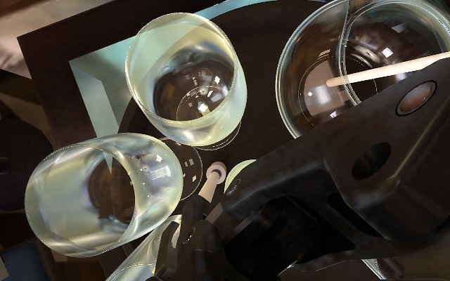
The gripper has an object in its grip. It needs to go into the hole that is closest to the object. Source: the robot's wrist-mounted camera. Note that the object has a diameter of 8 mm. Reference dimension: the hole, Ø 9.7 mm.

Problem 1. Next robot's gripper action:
Shift the object 1 mm to the right and 1 mm toward the top of the picture. Then push it straight in.
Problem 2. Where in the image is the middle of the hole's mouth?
(216, 174)
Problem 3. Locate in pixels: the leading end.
(214, 176)
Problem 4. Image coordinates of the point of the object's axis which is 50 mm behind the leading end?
(211, 183)
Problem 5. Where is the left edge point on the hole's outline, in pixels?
(210, 174)
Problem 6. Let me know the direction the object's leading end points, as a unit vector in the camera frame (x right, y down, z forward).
[0.02, -0.01, 1.00]
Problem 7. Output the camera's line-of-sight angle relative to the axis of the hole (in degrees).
5.0 degrees
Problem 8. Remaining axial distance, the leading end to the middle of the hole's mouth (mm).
Unclear from nearly end-on: probably 0 to 9 mm. A side view would settle it.
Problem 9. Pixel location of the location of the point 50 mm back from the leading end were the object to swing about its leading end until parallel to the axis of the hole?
(212, 182)
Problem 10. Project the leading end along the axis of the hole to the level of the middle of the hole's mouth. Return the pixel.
(214, 175)
